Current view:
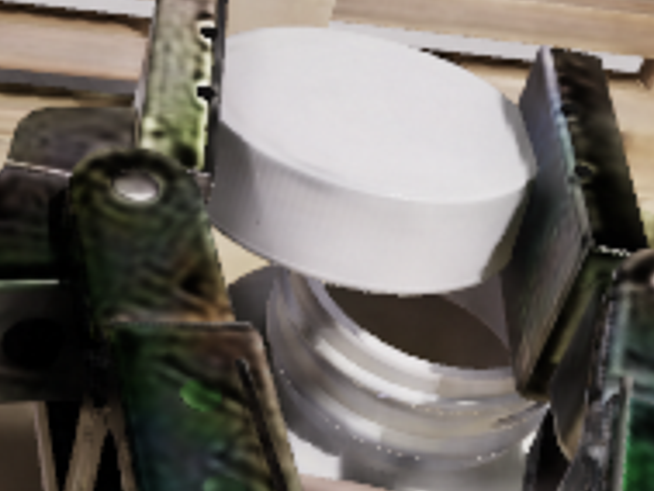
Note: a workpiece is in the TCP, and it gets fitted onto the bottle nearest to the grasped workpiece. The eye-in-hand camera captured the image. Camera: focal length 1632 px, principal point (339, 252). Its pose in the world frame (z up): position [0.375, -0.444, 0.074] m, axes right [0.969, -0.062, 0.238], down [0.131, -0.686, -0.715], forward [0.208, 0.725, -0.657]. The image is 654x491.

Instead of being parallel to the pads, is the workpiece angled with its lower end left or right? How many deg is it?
0°
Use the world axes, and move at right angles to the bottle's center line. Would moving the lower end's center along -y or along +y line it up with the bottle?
-y
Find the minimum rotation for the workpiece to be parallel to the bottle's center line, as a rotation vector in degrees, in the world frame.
[11, -1, 0]
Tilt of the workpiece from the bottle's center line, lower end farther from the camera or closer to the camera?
closer
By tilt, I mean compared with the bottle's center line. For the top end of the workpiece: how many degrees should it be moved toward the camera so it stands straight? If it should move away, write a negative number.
+11°
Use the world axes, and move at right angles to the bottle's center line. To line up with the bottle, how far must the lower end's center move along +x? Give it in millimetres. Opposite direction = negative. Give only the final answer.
13
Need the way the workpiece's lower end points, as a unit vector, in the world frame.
[-0.02, -0.20, -0.98]
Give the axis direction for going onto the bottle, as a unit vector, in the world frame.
[0.00, 0.00, -1.00]
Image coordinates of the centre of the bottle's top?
(442, 266)
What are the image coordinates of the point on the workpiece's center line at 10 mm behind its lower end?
(368, 118)
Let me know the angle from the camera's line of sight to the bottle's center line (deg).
50
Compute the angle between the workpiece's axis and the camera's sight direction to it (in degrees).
62
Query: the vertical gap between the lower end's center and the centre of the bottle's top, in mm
6
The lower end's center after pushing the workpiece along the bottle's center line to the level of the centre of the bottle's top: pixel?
(334, 233)
